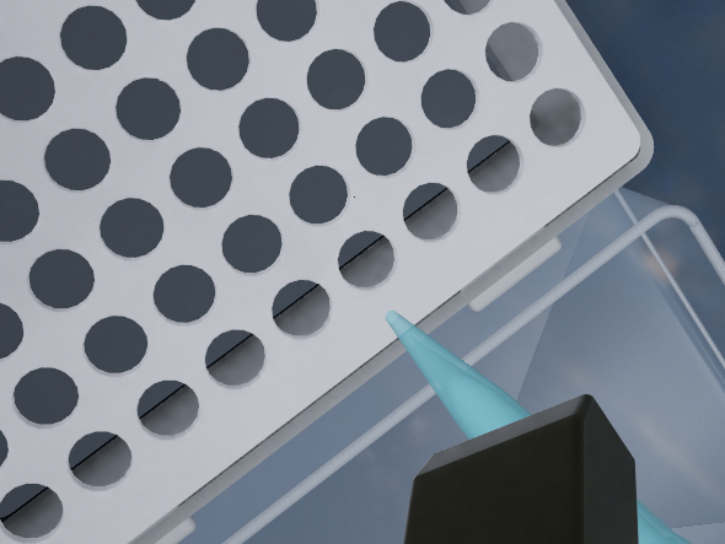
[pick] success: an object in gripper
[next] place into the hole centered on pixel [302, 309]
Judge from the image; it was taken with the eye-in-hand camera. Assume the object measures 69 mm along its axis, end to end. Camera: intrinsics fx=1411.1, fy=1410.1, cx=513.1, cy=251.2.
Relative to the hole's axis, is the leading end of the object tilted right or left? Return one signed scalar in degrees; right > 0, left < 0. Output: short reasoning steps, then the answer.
Leading end at [391, 316]
30 mm back along its center line: [483, 409]
If it were straight, that would be at [448, 374]
The difference has a component of 35.2 px right
At about 9.32 px/mm, that's 35.2 / 9.32 = 3.8 mm
Its rear end leans asin(3.8 / 30) = 7° that way, so its leading end points left
So: -7
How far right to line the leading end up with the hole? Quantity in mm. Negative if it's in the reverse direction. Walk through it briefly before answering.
Leading end at [391, 316], hole at [302, 309]
Gap along the axis ≈ 10.6 mm
Pushed straight in, it lands at [375, 300]
Its miss has a component of 73.0 px right
Scale that way ≈ 7.67 px/mm
Offset = 73.0 / 7.67 = 9.5 mm
So: -9.5
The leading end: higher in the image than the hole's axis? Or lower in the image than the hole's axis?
higher
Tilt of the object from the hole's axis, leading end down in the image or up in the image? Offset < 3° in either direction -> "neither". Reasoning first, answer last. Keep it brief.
Leading end at [391, 316]
30 mm back along its center line: [483, 409]
If it were straight, that would be at [448, 374]
The difference has a component of 38.4 px down in the image
At about 9.3 px/mm, that's 38.4 / 9.3 = 4.1 mm
Its rear end leans asin(4.1 / 30) = 8° that way, so its leading end points up in the image
So: up
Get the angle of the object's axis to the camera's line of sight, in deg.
27
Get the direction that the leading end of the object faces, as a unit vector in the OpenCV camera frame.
[-0.40, -0.28, 0.87]
